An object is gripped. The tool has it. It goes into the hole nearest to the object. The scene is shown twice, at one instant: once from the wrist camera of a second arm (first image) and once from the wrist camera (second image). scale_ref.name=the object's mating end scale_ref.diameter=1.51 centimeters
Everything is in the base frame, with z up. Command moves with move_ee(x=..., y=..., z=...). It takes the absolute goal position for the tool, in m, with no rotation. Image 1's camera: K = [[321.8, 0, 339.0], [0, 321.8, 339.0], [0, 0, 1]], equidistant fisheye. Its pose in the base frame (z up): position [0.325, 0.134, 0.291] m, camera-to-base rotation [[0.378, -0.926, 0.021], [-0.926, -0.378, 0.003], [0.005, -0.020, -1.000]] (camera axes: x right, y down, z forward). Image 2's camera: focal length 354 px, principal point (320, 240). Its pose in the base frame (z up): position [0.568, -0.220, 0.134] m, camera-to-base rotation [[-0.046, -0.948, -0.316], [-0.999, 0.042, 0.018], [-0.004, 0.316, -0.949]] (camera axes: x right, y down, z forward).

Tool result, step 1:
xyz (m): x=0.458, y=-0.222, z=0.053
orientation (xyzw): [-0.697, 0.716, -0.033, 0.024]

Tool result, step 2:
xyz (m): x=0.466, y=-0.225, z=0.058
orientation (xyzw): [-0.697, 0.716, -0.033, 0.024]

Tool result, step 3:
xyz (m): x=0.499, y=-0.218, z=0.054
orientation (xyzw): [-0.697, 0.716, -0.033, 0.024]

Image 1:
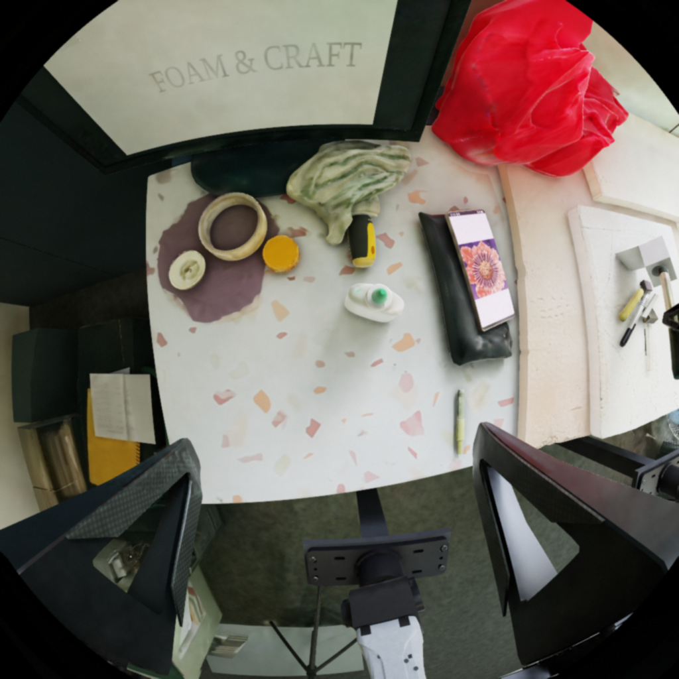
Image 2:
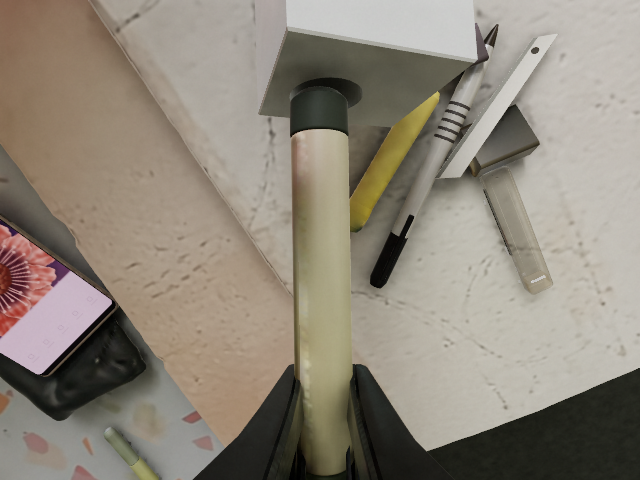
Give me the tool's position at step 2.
x=0.466, y=-0.225, z=0.058
